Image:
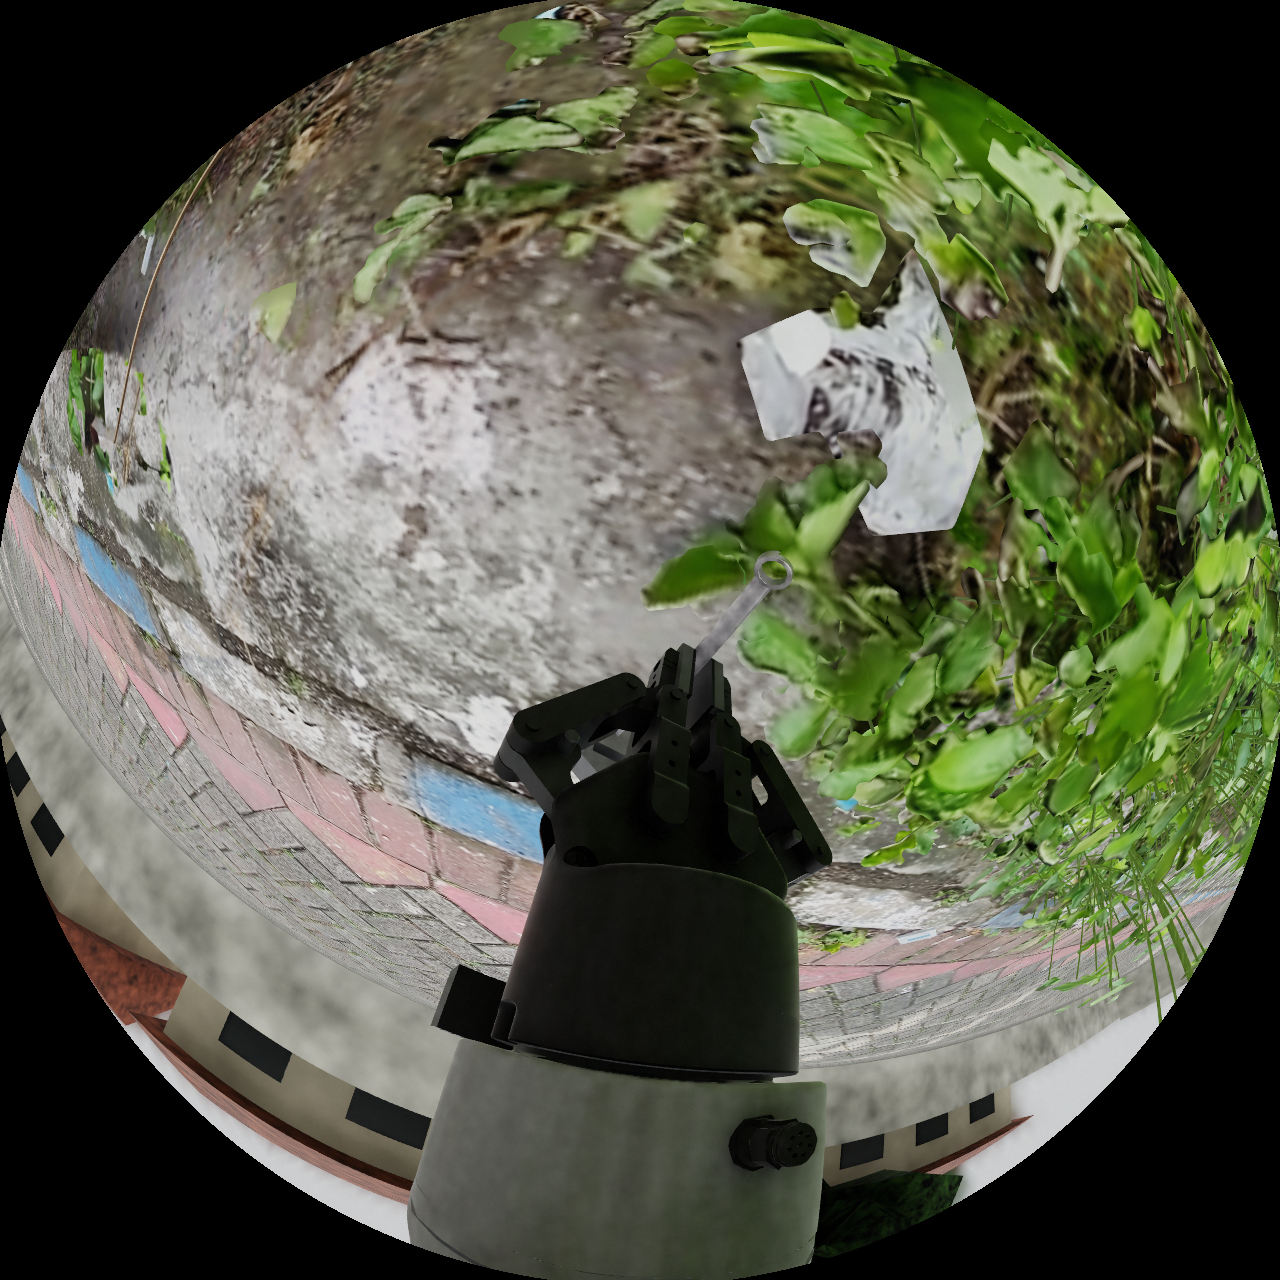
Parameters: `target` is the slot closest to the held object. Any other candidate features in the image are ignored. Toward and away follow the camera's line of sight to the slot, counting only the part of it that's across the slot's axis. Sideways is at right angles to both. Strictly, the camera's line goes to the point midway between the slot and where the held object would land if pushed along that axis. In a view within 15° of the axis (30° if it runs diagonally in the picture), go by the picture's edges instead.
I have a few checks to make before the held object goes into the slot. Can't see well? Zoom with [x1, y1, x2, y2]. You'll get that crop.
[560, 700, 660, 800]
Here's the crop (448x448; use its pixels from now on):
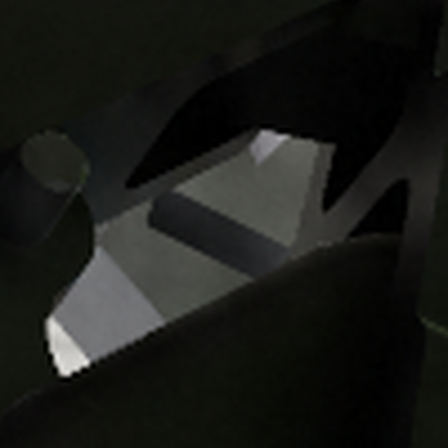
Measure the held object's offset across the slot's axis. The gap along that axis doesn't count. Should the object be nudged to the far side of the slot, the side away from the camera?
No
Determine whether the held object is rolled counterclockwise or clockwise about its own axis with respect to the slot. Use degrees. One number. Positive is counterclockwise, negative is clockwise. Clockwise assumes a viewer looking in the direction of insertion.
-11
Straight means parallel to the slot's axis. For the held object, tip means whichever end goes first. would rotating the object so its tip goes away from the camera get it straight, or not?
no
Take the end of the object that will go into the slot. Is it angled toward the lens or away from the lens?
Away from the lens
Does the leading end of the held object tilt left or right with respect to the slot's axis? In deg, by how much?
0°
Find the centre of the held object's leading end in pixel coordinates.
[297, 180]
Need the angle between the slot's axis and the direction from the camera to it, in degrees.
43°
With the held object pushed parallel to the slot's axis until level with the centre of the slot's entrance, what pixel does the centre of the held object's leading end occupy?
[245, 237]
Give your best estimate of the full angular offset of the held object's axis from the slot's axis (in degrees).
5°
